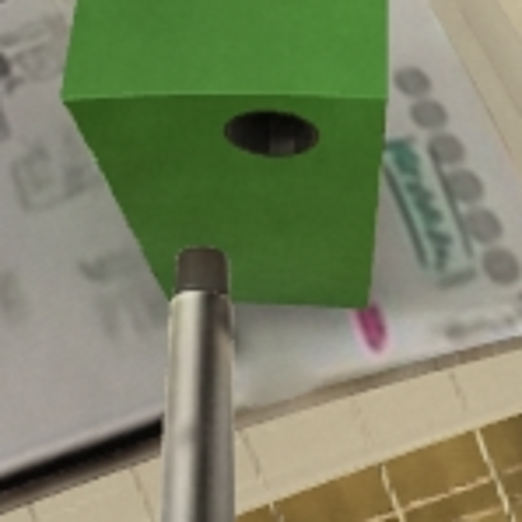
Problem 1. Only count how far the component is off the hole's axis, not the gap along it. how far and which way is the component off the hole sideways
8.8 mm left
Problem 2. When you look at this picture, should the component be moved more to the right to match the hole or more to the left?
right
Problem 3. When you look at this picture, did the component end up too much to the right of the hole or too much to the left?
left
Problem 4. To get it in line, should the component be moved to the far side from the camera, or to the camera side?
To the far side from the camera, 4.4 mm.
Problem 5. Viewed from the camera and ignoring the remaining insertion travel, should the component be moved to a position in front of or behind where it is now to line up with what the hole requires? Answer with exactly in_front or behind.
behind
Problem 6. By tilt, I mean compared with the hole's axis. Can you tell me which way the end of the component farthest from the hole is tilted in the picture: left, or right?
Right
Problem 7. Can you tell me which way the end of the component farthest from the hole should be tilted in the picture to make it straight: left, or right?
Left
